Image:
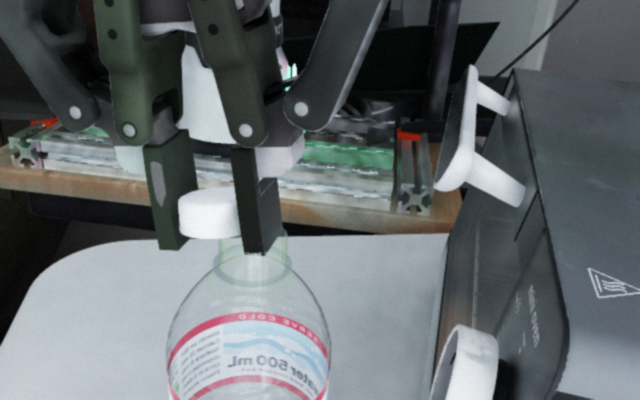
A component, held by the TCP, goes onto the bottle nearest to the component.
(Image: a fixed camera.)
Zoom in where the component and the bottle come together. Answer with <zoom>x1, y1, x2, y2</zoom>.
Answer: <zoom>100, 150, 330, 380</zoom>
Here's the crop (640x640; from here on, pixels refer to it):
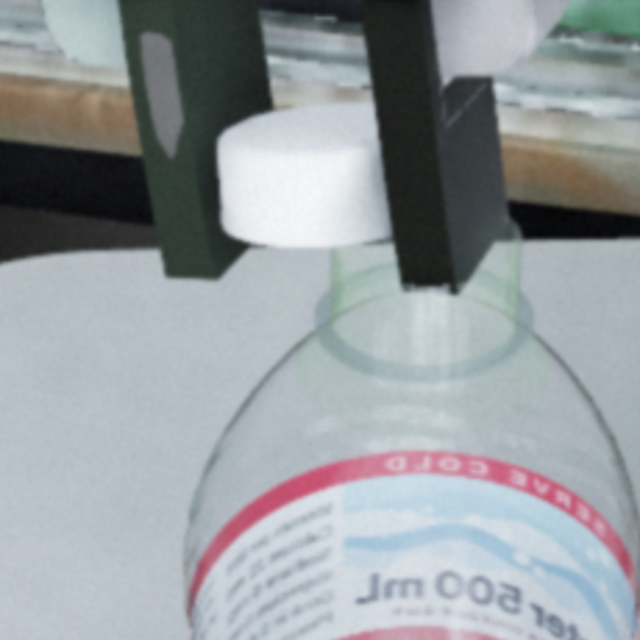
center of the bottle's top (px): (425, 312)
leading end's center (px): (332, 212)
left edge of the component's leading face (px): (222, 219)
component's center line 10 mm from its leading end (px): (326, 136)
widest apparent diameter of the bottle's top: 218 px
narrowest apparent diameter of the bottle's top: 115 px
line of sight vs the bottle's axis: 58°
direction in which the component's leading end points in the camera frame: [0.02, 0.97, 0.25]
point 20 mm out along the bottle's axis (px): (428, 173)
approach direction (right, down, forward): [-0.07, 0.90, 0.43]
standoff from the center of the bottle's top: 11.9 mm
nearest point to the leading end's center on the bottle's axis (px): (427, 231)
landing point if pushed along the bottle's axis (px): (332, 293)
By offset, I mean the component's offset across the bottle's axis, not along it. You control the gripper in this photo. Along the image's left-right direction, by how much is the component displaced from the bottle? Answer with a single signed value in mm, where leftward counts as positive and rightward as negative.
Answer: +11.8 mm
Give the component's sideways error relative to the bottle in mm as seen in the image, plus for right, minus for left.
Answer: -11.8 mm
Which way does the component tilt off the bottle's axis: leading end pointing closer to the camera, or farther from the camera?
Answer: closer
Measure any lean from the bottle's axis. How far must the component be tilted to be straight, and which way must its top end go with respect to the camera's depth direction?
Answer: 12 degrees, top end toward the camera
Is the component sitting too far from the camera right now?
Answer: Yes
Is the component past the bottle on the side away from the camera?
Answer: Yes
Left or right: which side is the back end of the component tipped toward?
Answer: Left
